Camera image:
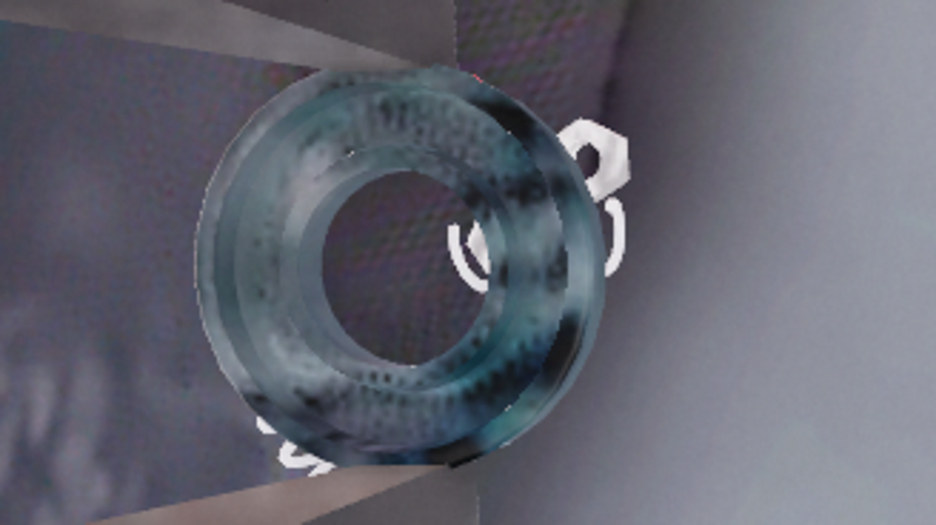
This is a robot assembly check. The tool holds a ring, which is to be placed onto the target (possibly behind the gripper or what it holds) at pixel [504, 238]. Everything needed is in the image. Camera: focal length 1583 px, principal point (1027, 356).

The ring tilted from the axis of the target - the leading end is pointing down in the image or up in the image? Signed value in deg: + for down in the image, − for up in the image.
2
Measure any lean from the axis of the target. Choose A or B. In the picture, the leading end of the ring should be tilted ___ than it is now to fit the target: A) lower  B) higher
B
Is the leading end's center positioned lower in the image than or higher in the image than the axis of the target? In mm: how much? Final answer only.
Lower, 3 mm
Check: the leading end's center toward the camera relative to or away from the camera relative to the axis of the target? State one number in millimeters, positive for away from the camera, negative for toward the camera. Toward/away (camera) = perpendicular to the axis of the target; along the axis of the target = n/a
9
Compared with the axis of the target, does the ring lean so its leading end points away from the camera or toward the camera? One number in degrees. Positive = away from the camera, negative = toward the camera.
1
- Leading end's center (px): (413, 268)
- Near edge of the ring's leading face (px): (608, 263)
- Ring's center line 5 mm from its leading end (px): (392, 268)
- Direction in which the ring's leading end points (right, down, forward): [0.10, -0.05, 0.99]
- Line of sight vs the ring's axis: 27°
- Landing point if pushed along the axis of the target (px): (438, 267)
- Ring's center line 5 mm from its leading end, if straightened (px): (392, 269)
